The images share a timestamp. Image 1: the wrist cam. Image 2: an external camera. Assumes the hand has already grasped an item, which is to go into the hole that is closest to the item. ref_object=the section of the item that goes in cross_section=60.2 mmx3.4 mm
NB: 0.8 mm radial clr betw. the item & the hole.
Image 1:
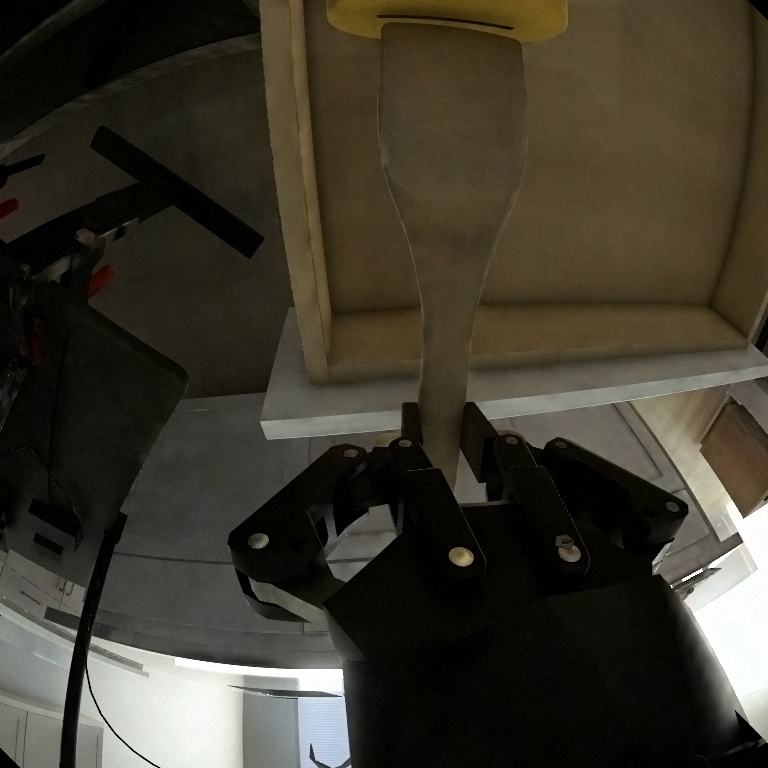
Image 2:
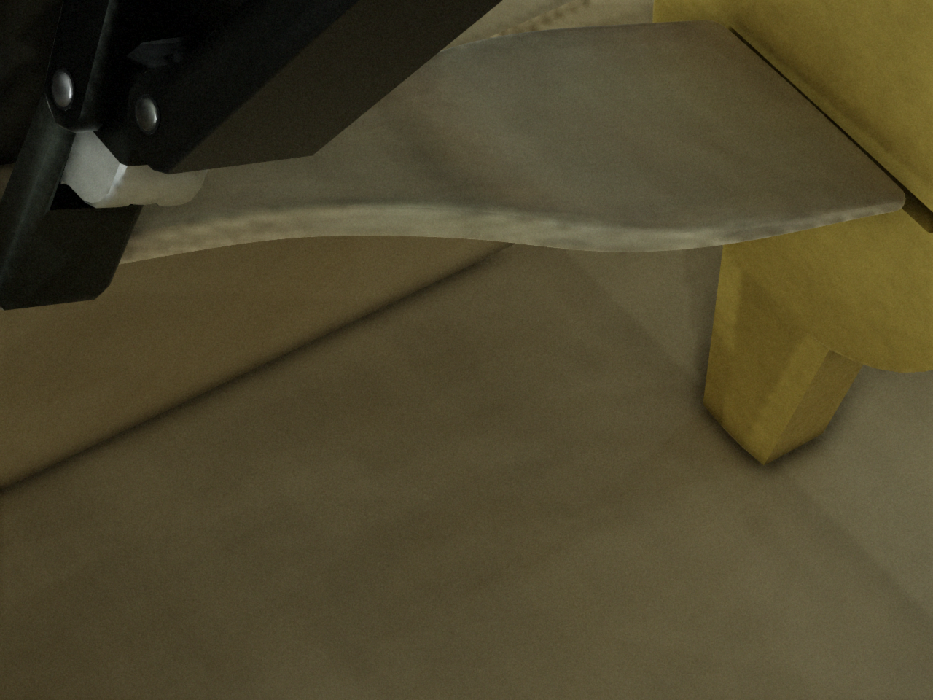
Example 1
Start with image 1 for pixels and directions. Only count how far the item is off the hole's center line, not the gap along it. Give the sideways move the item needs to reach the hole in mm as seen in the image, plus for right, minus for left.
-2.4 mm
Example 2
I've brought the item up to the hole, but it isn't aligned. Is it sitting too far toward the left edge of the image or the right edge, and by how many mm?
The right edge, 2.4 mm
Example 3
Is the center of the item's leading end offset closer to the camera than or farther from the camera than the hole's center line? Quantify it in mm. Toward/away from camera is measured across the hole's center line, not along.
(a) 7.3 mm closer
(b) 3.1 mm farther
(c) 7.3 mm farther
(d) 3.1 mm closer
a
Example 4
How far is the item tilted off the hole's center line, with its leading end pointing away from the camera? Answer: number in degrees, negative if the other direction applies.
16.0
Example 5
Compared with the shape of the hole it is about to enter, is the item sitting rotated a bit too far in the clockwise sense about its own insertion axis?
No
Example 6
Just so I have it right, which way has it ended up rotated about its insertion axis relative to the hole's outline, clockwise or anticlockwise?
Anticlockwise
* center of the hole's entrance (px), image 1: (447, 19)
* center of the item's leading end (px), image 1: (453, 27)
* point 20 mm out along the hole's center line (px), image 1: (448, 57)
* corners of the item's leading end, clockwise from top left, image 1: (387, 20), (516, 37), (514, 39), (387, 23)
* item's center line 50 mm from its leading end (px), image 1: (455, 126)
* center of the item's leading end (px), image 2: (813, 110)
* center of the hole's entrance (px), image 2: (826, 126)
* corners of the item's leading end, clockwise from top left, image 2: (727, 22), (909, 189), (902, 202), (721, 35)
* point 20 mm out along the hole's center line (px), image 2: (750, 163)
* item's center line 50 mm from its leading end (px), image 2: (621, 137)
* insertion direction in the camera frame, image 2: [0.78, -0.38, 0.49]
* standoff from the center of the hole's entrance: 6.3 mm
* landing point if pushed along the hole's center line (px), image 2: (837, 99)
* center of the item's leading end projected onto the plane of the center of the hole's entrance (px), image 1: (453, 14)
